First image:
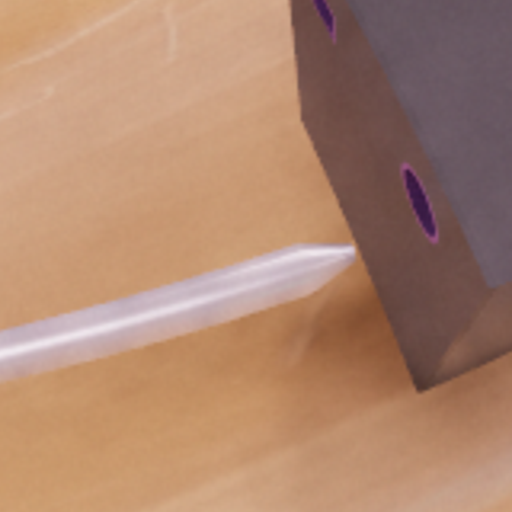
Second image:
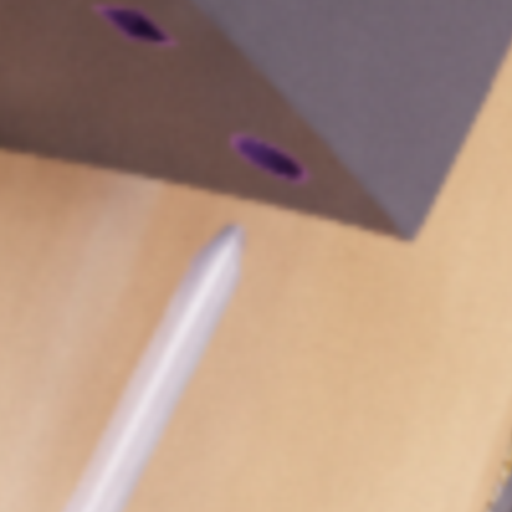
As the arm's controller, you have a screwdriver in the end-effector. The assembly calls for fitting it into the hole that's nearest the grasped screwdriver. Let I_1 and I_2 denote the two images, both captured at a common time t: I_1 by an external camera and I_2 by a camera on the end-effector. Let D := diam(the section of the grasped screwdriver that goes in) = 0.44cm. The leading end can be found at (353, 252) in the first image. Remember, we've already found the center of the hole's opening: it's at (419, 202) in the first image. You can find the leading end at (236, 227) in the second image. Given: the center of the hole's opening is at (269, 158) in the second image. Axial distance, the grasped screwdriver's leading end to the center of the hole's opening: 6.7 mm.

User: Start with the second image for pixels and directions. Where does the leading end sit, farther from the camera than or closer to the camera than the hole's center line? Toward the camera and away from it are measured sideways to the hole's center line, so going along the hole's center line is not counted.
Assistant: farther

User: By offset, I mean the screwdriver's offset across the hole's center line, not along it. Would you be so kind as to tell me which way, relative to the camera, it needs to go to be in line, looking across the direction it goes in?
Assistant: Toward the camera

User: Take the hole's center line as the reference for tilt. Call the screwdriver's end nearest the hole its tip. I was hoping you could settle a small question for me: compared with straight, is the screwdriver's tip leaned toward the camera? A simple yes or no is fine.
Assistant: No

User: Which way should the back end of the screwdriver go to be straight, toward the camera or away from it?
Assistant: Away from the camera, by 5°.
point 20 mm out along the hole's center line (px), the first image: (199, 292)
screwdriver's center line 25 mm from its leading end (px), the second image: (114, 468)
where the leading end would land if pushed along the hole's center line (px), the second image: (269, 165)
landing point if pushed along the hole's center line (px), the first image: (425, 221)

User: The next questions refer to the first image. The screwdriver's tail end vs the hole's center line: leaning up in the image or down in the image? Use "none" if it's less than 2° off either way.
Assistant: up

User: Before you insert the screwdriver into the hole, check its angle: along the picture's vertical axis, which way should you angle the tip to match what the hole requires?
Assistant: Up
